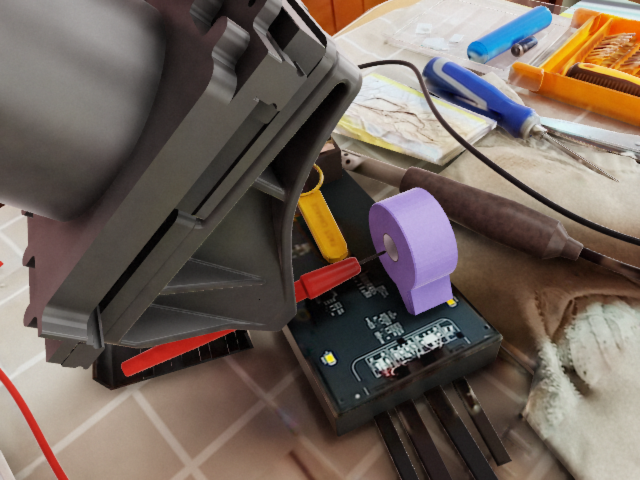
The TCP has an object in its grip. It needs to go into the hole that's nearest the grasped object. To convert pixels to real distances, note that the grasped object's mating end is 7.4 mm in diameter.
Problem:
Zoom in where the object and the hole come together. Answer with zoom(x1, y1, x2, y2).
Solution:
zoom(310, 210, 410, 310)
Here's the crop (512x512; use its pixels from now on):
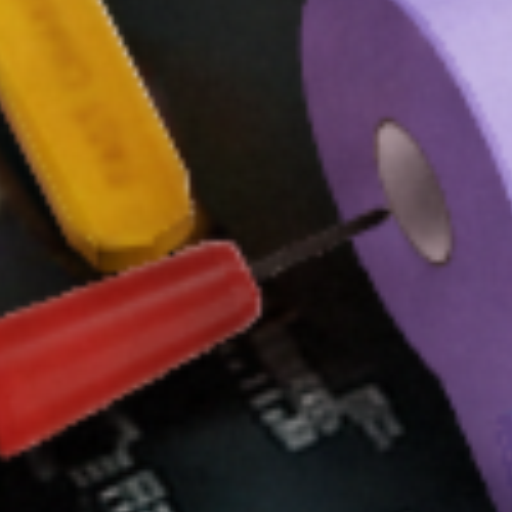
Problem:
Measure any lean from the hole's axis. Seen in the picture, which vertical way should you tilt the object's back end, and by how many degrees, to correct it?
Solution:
Up, 2°
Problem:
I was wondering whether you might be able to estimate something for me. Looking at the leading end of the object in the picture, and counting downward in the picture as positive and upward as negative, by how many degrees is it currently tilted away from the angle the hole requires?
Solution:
-2°
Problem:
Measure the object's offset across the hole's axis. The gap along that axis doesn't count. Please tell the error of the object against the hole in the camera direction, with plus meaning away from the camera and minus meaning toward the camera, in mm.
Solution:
+1.8 mm
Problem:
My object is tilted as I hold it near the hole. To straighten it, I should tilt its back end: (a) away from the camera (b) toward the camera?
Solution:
b
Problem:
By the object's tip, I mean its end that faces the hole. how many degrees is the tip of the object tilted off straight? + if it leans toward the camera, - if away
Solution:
+9°
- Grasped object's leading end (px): (397, 207)
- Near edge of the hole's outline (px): (436, 182)
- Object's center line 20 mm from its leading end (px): (165, 312)
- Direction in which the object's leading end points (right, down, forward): [0.91, -0.41, 0.08]
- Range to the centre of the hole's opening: 21.7 cm
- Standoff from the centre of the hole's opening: 1.0 mm
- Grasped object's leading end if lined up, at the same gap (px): (401, 197)
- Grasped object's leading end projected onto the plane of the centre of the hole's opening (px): (408, 202)
